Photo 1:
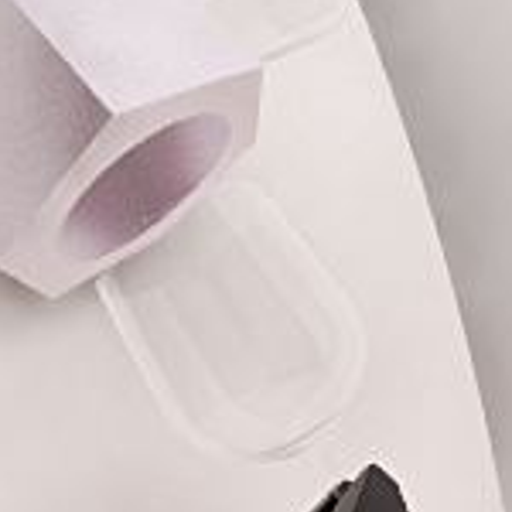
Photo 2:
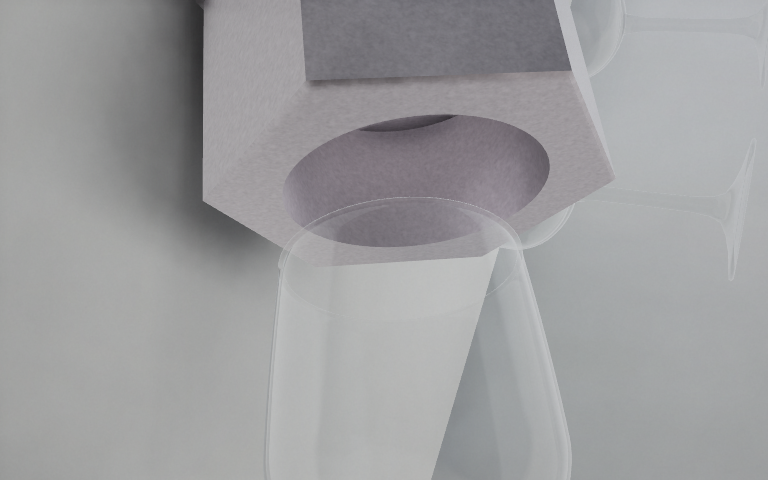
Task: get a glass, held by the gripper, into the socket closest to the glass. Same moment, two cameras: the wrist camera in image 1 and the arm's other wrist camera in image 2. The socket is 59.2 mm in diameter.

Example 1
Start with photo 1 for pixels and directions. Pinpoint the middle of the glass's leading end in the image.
(181,240)

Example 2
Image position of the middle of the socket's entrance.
(145,192)

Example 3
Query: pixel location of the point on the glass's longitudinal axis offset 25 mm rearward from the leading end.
(228,312)

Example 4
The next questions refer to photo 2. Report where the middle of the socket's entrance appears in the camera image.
(416,191)

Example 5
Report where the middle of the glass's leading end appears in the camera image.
(400,266)

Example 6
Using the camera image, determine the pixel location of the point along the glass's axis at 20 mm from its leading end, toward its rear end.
(406,348)

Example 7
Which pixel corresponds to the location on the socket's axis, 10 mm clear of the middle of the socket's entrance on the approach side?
(421,231)

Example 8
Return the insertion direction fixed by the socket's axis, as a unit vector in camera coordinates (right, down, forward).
[-0.10, -0.90, 0.42]

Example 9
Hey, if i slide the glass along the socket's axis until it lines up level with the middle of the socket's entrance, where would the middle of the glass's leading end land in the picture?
(393,208)

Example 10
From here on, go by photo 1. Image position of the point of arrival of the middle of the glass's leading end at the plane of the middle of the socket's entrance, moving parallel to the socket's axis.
(150,202)

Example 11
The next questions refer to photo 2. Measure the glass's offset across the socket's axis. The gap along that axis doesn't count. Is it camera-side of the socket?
No.

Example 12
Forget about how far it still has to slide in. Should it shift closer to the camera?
Yes

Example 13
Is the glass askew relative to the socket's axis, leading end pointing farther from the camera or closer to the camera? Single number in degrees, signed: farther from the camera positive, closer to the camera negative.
8.1

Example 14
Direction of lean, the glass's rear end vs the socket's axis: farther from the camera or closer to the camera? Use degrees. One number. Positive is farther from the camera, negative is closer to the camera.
-8.1

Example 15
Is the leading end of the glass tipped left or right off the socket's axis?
Right

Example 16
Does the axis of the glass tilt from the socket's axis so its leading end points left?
No
